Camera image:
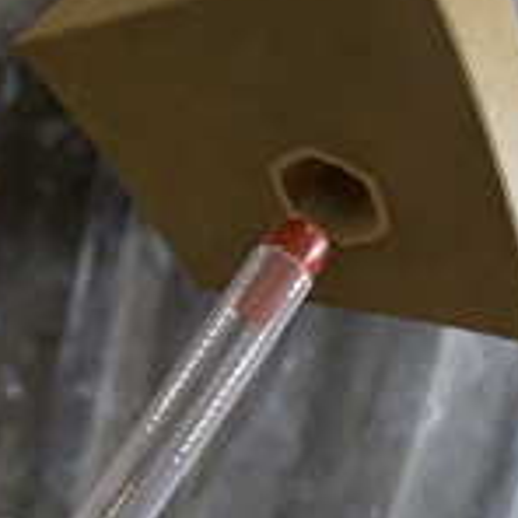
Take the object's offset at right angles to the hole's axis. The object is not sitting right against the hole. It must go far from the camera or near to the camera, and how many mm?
Far from the camera, by 2.3 mm.
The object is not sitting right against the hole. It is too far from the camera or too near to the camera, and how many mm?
Too near to the camera, by 2.3 mm.
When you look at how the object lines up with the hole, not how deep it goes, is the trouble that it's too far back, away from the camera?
No
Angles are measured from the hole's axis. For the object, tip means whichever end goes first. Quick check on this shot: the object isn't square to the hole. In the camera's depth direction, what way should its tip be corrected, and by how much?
Away from the camera, 12°
